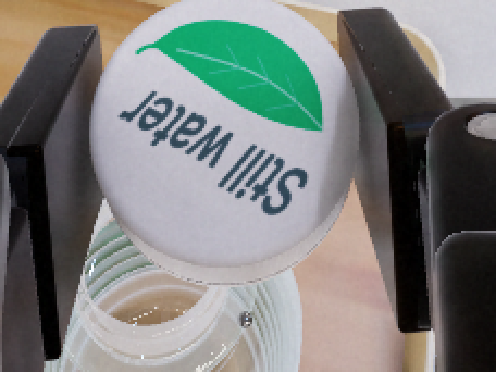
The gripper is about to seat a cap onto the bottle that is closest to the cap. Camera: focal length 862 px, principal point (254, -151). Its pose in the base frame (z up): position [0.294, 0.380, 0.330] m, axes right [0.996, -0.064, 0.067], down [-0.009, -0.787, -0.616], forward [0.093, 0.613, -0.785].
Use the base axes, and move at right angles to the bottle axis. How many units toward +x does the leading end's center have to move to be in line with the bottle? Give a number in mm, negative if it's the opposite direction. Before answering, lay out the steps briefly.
Move to the right ≈ -10.6 mm, along [1.00, -0.06, 0.00]
Move toward the bottom of the picture ≈ 5.8 mm, along [-0.06, -1.00, 0.00]
x: -10.6 × 1.0 + 5.8 × -0.06 = -10.9 mm
Answer: -10.9

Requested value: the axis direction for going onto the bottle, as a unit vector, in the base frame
[0.00, 0.00, -1.00]

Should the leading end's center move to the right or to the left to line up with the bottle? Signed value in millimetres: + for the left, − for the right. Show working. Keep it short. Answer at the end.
Leading end at (227, 148), bottle at (149, 243)
Gap along the axis ≈ 25.2 mm
Pushed straight on, it lands at (220, 204)
Its miss has a component of 69.8 px to the right
Scale that way ≈ 6.6 px/mm
Offset = 69.8 / 6.6 = 10.6 mm
Answer: 10.6

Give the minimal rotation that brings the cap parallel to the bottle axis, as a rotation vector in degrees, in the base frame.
[-6, 4, 0]

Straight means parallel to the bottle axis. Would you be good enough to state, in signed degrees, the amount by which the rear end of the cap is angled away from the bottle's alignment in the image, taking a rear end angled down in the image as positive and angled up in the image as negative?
+6°

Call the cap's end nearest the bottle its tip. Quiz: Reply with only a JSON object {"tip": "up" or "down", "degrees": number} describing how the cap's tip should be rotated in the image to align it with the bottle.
{"tip": "down", "degrees": 6}

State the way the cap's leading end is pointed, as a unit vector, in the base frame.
[0.07, 0.10, -0.99]

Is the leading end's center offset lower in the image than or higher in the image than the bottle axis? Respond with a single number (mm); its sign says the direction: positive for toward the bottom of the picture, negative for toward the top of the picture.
-5.8

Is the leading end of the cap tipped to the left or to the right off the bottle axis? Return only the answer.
Right

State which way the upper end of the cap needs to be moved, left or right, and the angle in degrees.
Right, 4 degrees

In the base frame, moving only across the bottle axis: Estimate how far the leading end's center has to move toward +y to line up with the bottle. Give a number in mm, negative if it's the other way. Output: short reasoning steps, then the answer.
Move to the right ≈ -10.6 mm, along [1.00, -0.06, 0.00]
Move toward the bottom of the picture ≈ 5.8 mm, along [-0.06, -1.00, 0.00]
y: -10.6 × -0.06 + 5.8 × -1.0 = -5.2 mm
Answer: -5.2
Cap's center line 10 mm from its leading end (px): (225, 128)
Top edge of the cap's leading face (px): (229, 28)
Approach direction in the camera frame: [-0.07, 0.62, 0.78]
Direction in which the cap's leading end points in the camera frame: [0.00, 0.53, 0.85]
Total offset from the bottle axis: 12.1 mm
